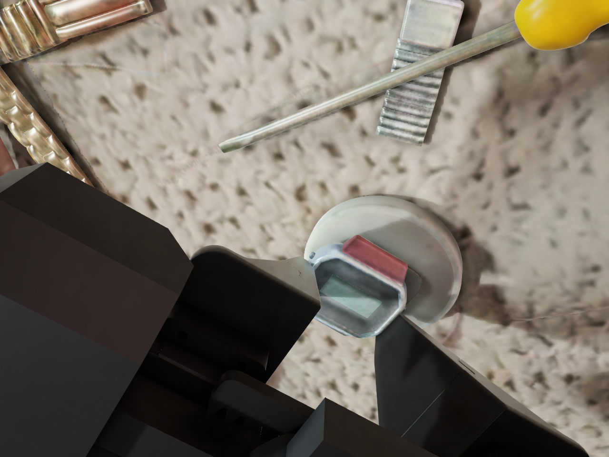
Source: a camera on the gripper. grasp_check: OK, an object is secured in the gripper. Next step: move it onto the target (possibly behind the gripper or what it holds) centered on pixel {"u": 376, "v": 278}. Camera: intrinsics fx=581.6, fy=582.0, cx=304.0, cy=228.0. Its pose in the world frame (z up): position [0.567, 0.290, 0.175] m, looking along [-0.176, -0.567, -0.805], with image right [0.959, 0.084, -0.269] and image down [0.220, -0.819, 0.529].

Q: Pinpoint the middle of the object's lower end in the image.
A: (351, 285)
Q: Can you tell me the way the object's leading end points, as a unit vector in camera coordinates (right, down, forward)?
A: [0.15, -0.53, 0.83]
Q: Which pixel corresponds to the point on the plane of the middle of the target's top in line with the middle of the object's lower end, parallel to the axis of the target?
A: (356, 269)
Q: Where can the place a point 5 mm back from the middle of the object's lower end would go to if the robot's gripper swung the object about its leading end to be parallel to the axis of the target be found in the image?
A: (348, 294)
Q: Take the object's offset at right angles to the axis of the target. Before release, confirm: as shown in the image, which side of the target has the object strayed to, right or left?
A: Left
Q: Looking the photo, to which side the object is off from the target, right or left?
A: Left
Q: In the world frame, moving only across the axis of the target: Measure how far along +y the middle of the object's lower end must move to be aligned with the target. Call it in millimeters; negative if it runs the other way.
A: -1.6
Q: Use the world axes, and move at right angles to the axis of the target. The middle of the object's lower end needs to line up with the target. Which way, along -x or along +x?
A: +x
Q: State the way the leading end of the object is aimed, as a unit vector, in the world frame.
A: [-0.12, -0.02, -0.99]
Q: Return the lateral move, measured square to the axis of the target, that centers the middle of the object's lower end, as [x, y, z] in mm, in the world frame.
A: [7.5, -1.6, 0.0]
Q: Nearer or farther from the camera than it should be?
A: nearer
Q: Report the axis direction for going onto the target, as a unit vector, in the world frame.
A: [0.00, 0.00, -1.00]
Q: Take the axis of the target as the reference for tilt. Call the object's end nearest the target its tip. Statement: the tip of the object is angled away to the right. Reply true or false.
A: false
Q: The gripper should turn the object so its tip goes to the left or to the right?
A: So the tip goes to the right.
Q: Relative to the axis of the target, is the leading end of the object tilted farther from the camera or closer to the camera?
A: Farther
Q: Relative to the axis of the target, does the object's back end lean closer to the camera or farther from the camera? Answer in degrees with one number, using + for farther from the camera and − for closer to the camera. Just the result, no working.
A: -2
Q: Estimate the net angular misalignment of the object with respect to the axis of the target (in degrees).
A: 7 deg
